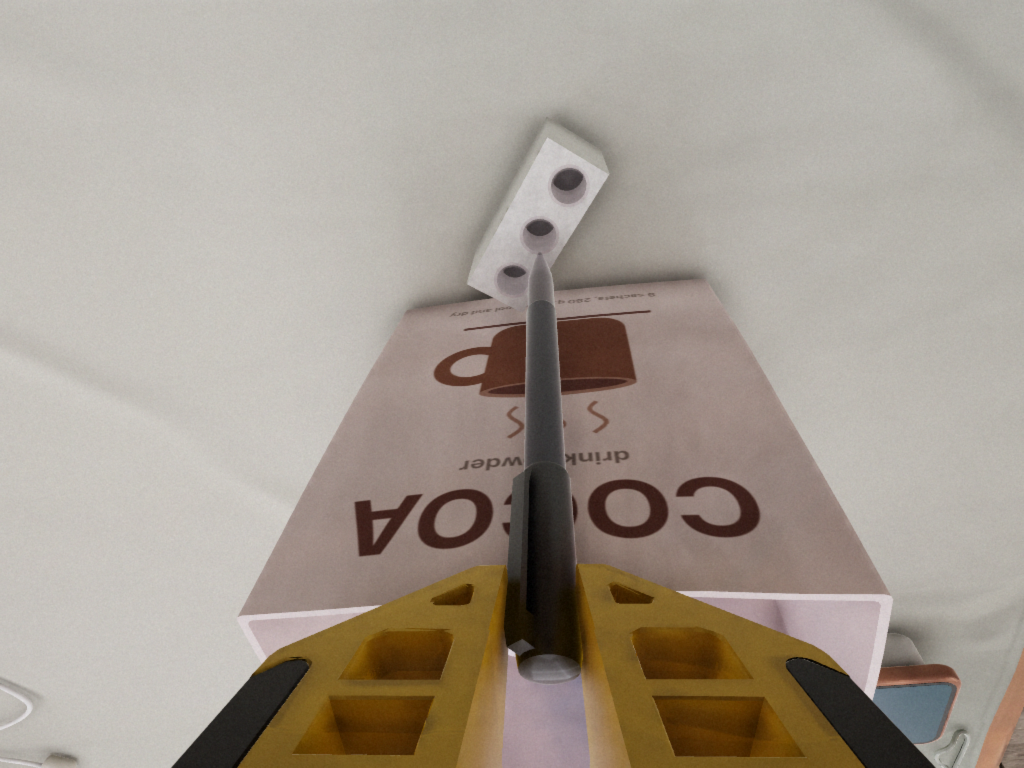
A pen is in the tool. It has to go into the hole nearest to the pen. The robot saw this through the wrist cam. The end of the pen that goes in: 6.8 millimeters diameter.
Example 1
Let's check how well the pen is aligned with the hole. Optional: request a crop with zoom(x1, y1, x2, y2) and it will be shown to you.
zoom(480, 200, 580, 300)
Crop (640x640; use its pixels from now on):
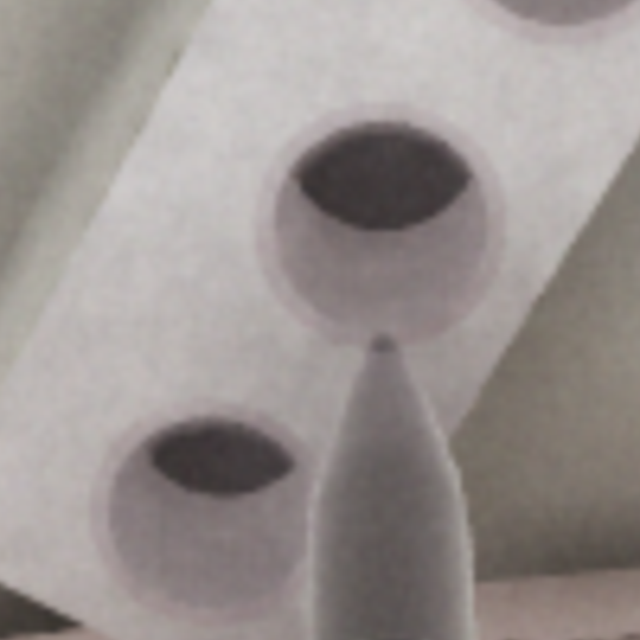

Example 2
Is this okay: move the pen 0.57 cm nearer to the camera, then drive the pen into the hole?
Not yet. Swing the pen's back end 4° nearer to the camera, pivoting on its leading end. Then make that move, and slide it straight in.
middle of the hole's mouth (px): (380, 228)
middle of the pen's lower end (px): (383, 337)
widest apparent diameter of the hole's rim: 217 px
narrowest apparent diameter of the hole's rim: 210 px
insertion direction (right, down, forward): [0.05, -0.55, 0.83]
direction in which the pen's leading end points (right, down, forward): [0.03, -0.61, 0.79]
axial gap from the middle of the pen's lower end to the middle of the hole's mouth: 0.14 cm
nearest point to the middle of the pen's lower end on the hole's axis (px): (380, 237)
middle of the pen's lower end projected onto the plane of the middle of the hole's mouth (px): (383, 327)
